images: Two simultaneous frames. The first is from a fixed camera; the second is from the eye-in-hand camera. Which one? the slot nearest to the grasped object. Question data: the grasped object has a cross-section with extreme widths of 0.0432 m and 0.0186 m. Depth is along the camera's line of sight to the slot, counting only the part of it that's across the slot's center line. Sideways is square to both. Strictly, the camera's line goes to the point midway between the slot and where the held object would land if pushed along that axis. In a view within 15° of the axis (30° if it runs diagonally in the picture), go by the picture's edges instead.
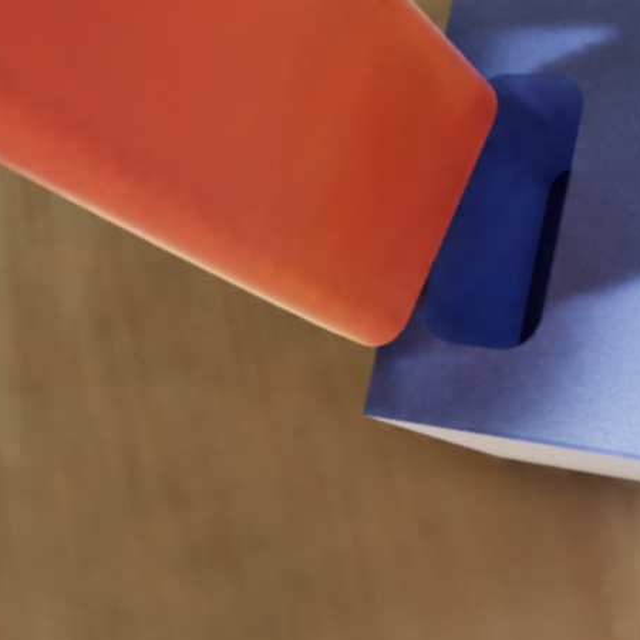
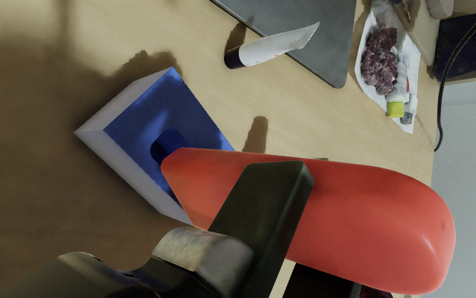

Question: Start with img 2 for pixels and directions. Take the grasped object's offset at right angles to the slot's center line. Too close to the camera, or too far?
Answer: Too close.

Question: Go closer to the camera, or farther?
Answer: Farther.

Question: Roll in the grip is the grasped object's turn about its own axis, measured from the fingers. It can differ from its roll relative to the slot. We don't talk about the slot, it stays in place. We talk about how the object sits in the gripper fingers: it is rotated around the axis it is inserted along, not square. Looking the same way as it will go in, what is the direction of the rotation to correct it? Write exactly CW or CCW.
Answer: CCW

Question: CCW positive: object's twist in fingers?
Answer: -13.7°

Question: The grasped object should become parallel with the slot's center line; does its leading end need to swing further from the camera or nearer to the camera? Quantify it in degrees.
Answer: 0.7 degrees nearer

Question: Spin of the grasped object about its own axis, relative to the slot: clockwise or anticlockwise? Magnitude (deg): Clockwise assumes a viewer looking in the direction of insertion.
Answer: 13.0 degrees clockwise

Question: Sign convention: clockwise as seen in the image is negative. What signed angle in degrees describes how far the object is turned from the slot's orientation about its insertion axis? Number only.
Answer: -13.0

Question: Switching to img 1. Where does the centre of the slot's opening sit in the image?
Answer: (502, 207)

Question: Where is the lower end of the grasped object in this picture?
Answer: (403, 206)

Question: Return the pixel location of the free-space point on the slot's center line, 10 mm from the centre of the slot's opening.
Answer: (474, 182)

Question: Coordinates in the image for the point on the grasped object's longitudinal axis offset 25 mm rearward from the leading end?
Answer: (302, 130)

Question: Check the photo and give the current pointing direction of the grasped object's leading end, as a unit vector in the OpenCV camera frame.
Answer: [0.39, 0.19, 0.90]

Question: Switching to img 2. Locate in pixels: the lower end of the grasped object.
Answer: (191, 188)

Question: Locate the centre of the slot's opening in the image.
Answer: (185, 166)

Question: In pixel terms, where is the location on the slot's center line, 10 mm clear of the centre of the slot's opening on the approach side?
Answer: (195, 167)

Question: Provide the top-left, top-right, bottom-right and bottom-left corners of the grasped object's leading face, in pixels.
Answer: (156, 163), (185, 143), (220, 209), (196, 232)

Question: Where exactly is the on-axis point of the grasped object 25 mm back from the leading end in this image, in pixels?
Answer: (221, 194)

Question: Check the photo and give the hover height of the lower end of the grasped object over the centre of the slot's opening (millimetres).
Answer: 12

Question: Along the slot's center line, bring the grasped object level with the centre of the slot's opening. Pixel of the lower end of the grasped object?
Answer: (179, 185)

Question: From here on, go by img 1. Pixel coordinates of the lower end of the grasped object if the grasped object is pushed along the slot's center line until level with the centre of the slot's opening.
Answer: (440, 233)

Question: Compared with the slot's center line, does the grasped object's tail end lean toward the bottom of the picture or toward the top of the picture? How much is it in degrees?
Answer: 0.5 degrees up

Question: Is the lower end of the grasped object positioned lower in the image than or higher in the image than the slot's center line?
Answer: lower

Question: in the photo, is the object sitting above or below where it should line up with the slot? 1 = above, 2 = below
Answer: 2
